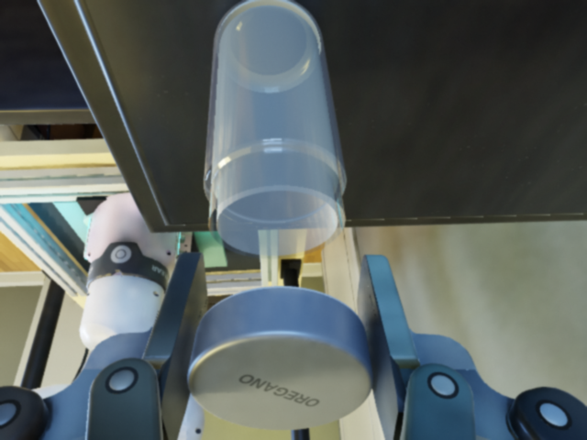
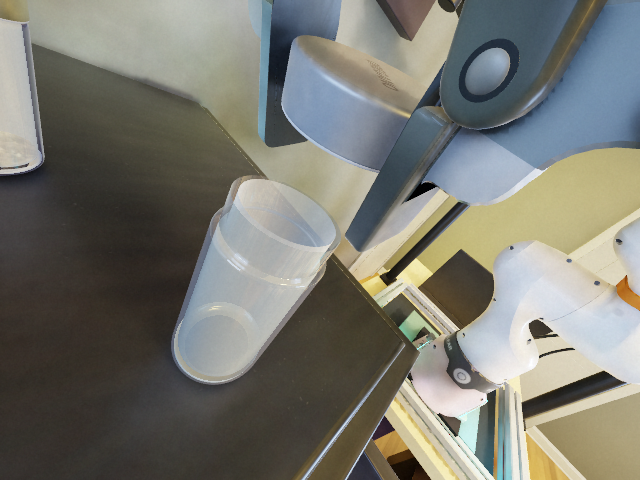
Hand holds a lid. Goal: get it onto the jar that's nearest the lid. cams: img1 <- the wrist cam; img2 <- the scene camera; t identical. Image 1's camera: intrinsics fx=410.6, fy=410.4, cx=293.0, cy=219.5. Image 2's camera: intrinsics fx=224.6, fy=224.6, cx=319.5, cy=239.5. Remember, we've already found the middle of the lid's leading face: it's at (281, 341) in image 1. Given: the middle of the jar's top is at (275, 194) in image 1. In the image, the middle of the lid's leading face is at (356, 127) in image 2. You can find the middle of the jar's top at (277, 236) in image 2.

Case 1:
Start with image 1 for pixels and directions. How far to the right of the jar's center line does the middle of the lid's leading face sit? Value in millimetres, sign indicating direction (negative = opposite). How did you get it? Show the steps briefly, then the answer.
Leading end at (281, 341), jar at (275, 194)
Gap along the axis ≈ 43.1 mm
Pushed straight on, it lands at (275, 208)
Its miss has a component of 0.6 px left
Scale that way ≈ 3.17 px/mm
Offset = 0.6 / 3.17 = 0.2 mm
Answer: -0.2

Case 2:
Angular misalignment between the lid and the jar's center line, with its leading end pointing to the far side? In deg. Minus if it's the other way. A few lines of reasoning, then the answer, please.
If it were straight, the lid would be seen about 73° from end-on
It's seen about 56° from end-on
Its back end leans 73 - 56 = 17° to the near side, so its leading end points to the far side
Answer: 17

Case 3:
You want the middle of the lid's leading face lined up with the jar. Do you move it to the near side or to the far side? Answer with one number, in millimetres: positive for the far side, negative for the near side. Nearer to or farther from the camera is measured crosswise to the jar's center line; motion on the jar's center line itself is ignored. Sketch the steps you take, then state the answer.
Image 1: leading end at (281, 341), jar at (275, 194)
Image 2: leading end at (356, 127), jar at (277, 236)
Let g be the gap along the axis, d the offset away from image 1's camera, and s the offset to the right in image 1
s ≈ -0.2 mm
In image 1 it looks 39.2 mm out along the axis: 0.8 g + 0.6 d = 39.2
In image 2 it looks 4.9 mm across the axis (right is positive): 0.61 d - 0.79 s = 4.9
Solving: g = 43.2 mm, d = 7.8 mm
Answer: -7.8

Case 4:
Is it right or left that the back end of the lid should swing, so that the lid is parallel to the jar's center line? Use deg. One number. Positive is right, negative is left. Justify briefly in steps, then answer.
Leading end at (281, 341)
10 mm back along its center line: (280, 376)
If it were straight, that would be at (283, 380)
The difference has a component of 2.1 px left
At about 4.0 px/mm, that's 2.1 / 4.0 = 0.5 mm
Its back end leans asin(0.5 / 10) = 3° that way, so its leading end points right
Answer: 3
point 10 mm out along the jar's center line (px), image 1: (276, 221)
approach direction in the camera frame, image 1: [-0.06, -0.84, 0.54]
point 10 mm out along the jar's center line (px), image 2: (288, 214)
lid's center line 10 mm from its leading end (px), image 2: (373, 90)
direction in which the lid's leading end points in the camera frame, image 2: [-0.32, 0.61, 0.72]
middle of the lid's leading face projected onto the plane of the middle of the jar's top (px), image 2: (292, 234)

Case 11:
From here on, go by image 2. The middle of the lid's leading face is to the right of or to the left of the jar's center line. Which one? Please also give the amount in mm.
right, 4.7 mm

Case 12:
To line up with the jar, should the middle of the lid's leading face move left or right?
left

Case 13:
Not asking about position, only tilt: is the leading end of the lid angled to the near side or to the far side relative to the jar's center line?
far side
